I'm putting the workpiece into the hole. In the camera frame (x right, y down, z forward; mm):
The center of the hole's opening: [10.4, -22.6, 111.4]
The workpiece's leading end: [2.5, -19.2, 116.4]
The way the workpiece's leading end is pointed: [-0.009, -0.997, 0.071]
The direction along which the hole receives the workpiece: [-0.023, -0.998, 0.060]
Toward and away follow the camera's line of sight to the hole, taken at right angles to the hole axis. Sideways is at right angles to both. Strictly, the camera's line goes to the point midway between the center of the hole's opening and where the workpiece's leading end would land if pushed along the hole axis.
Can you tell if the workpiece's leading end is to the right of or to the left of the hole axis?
left
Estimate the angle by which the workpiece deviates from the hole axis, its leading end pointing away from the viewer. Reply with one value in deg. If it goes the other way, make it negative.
1
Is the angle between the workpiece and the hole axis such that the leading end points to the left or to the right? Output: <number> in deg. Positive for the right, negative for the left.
1
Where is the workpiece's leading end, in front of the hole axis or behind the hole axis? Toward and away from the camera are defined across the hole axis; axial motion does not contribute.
behind
